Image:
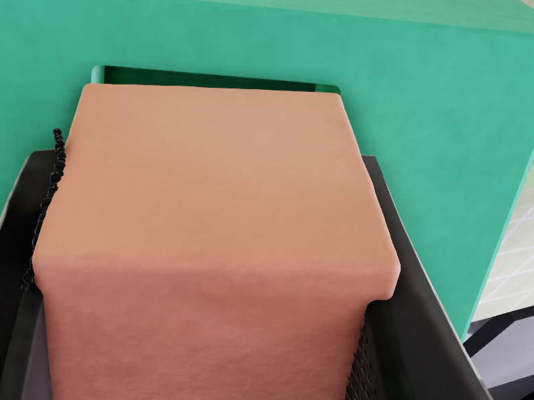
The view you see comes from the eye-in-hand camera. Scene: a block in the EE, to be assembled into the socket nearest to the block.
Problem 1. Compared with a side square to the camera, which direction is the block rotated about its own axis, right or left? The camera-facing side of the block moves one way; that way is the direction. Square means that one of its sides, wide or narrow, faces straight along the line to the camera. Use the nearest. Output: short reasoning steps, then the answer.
Across its leading end, its midline runs from [86, 191] to [323, 200]
Square to the camera, that would run from [87, 196] to [324, 195]
So it's rolled about 3° right
=> Right

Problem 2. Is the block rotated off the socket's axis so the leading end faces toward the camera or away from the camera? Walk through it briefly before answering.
If it were straight, the block would be seen about 30° from end-on
It's seen about 35° from end-on
Its rear end leans 35 - 30 = 5° away from the camera, so its leading end points toward the camera
=> Toward

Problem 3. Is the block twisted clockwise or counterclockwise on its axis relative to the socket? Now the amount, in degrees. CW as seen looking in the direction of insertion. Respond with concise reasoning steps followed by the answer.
Across its leading end, its midline runs from [86, 191] to [323, 200]
Matched to the socket, that would run from [86, 186] to [322, 205]
So it's rolled about 3° counterclockwise
=> Counterclockwise, 3 degrees

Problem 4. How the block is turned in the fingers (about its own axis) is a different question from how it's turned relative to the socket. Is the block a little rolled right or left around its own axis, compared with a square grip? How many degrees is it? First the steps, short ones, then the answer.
Across its leading end, its midline runs from [86, 191] to [323, 200]
Square in the fingers, that would run from [86, 190] to [323, 201]
So it's rolled about 0°
=> 0 degrees

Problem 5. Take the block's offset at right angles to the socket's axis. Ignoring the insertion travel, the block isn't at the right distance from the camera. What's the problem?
It's too close to the camera.

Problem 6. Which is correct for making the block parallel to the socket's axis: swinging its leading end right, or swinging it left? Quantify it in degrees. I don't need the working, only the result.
0 degrees

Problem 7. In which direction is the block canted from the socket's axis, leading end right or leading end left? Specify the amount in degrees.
0 degrees
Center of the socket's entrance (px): [204, 187]
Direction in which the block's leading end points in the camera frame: [0.00, -0.59, 0.81]
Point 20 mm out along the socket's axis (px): [205, 262]
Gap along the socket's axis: 6.2 mm
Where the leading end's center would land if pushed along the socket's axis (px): [205, 176]
